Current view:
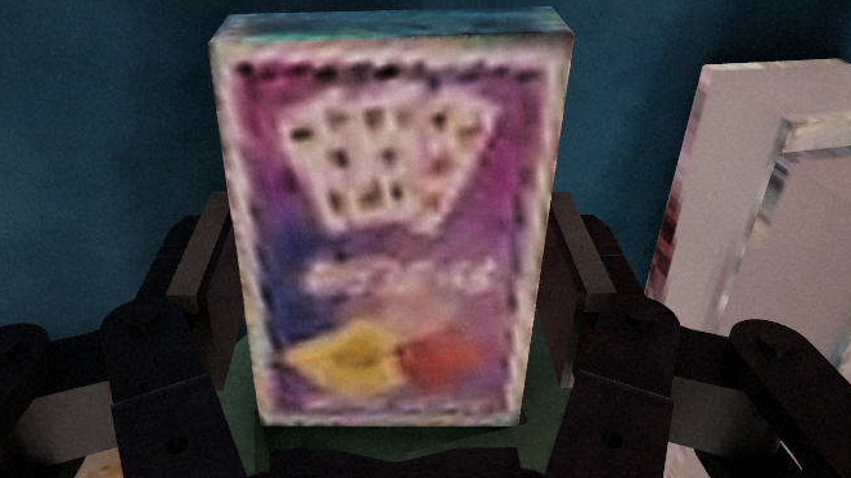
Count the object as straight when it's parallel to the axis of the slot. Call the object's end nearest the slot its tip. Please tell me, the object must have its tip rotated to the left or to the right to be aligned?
To the right.
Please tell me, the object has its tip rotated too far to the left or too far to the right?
Too far to the left.
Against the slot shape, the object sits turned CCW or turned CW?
CW
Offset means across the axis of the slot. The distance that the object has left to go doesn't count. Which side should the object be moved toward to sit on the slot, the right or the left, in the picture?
left
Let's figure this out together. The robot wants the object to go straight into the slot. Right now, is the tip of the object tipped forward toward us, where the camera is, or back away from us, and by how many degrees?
Forward toward us, 3 degrees.
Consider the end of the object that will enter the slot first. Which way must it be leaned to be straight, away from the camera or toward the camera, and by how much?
Away from the camera, 3°
